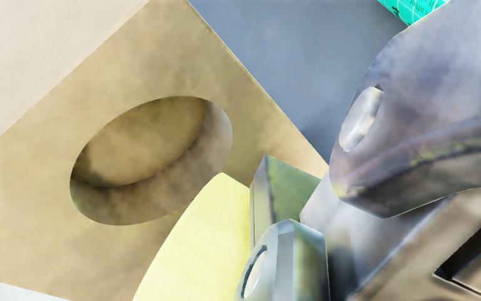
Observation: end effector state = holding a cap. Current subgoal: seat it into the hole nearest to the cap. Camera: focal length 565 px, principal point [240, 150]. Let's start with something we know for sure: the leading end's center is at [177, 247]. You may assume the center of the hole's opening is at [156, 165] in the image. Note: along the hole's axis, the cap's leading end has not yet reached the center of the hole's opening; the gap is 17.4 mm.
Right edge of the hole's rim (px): [230, 123]
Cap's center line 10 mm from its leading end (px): [227, 278]
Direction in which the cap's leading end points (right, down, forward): [-0.85, -0.50, 0.14]
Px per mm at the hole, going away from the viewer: 3.3
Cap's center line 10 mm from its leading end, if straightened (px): [203, 294]
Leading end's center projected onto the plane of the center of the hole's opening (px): [139, 178]

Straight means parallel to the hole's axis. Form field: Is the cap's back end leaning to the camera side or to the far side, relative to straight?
The back end leans 22° to the far side.

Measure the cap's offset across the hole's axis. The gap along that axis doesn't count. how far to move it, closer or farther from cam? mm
closer, 1 mm

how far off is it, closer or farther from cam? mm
farther, 1 mm

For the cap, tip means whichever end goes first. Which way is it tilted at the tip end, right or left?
left

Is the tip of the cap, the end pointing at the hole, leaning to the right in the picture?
No
